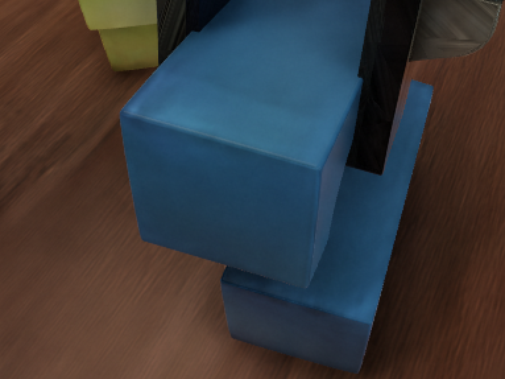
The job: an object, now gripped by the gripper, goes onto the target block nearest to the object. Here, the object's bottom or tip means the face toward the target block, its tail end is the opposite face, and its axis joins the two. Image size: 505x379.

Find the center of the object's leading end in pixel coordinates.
[288, 144]

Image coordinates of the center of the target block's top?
[343, 168]

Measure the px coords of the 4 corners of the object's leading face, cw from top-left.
[276, 45], [392, 77], [307, 291], [138, 242]

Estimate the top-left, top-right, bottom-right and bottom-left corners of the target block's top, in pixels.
[321, 53], [436, 84], [373, 326], [215, 282]

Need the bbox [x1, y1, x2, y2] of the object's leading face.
[138, 45, 392, 291]

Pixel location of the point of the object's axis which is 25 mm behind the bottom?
[295, 43]

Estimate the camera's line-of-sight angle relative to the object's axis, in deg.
45°

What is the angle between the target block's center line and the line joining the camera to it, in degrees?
34°

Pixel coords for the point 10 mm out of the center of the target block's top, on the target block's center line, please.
[346, 139]

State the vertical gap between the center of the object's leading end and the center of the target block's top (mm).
5 mm

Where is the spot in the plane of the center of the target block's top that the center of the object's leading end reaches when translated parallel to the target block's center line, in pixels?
[288, 159]

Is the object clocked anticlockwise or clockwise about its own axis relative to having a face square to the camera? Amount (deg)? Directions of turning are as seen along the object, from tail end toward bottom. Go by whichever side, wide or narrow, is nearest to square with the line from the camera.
clockwise, 18°

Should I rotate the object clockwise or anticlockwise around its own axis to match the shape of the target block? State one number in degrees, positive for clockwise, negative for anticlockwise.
-1

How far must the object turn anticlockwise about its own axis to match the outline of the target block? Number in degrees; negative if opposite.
+1

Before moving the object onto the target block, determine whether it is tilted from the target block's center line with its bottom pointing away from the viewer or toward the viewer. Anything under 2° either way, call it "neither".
toward

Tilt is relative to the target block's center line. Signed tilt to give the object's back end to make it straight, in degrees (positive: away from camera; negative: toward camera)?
-9°

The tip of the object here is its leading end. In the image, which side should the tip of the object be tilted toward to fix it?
Right

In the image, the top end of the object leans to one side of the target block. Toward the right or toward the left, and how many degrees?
Toward the right, 2°

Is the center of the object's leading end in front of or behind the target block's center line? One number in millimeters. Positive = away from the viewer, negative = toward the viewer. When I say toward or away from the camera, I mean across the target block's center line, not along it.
+2

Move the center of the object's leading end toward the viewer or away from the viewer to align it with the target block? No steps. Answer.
toward

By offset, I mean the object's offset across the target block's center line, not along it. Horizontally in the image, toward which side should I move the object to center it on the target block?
The right.
